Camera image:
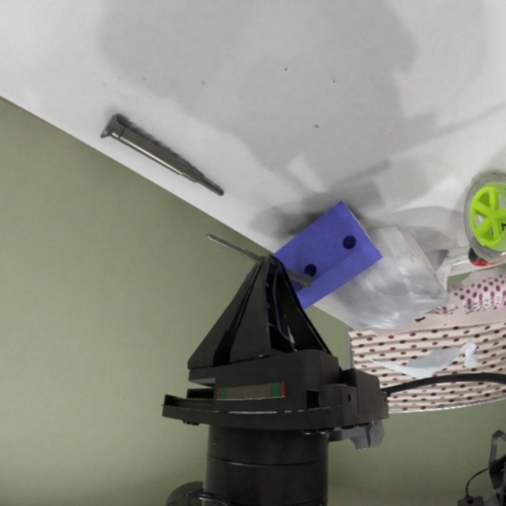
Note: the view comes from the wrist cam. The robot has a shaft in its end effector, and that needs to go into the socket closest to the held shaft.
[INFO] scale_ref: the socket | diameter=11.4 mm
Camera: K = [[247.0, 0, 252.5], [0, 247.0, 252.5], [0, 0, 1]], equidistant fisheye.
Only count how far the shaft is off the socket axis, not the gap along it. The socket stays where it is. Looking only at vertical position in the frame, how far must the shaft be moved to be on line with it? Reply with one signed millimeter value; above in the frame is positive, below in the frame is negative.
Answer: +8.9 mm
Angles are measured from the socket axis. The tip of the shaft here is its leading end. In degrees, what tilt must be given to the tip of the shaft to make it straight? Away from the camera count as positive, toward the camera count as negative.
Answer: +2°
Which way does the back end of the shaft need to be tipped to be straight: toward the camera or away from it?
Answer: The back end needs to be tipped toward the camera.
